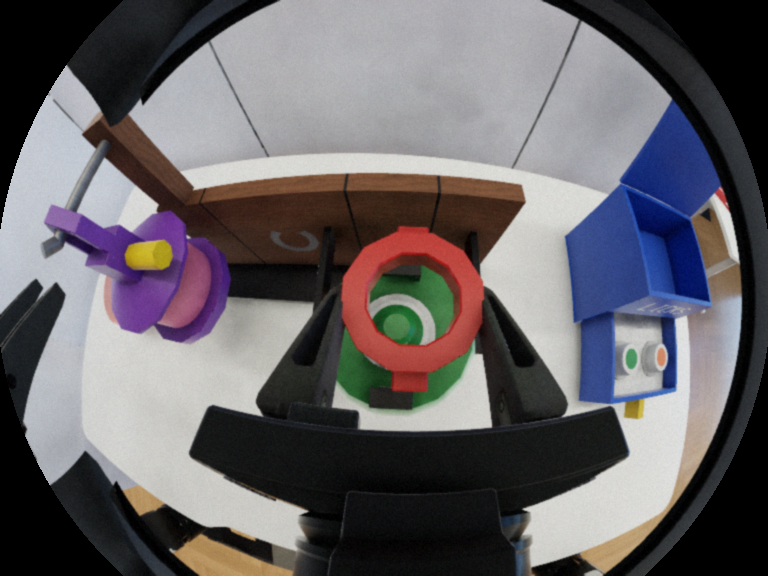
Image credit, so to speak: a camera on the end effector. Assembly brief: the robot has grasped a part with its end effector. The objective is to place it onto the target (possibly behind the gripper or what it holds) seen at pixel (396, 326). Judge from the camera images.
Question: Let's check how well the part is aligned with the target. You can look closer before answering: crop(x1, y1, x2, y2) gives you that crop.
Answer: crop(240, 140, 520, 420)
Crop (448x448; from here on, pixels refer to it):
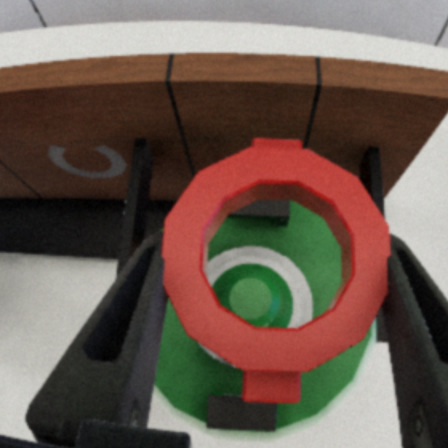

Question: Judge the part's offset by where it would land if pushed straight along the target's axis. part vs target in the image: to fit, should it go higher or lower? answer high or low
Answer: low

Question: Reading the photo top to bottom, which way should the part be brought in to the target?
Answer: Toward the bottom

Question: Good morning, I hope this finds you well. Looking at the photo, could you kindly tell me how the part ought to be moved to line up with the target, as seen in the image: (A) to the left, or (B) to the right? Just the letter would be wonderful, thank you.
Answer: A

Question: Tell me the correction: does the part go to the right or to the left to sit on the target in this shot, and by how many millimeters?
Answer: To the left, 7.1 millimeters

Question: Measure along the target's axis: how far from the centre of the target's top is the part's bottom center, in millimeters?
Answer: Unclear from nearly end-on: roughly 8 to 23 mm. A look from the side would help.

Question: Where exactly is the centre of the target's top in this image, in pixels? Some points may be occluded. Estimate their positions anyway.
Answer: (250, 298)

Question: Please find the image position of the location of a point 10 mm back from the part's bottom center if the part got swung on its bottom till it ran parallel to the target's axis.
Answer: (277, 255)

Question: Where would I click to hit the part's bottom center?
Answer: (274, 263)

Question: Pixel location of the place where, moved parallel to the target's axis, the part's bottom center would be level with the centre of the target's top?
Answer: (271, 276)

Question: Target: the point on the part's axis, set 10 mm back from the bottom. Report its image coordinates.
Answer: (277, 255)

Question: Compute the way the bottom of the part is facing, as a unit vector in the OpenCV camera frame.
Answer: [0.03, 0.28, 0.96]
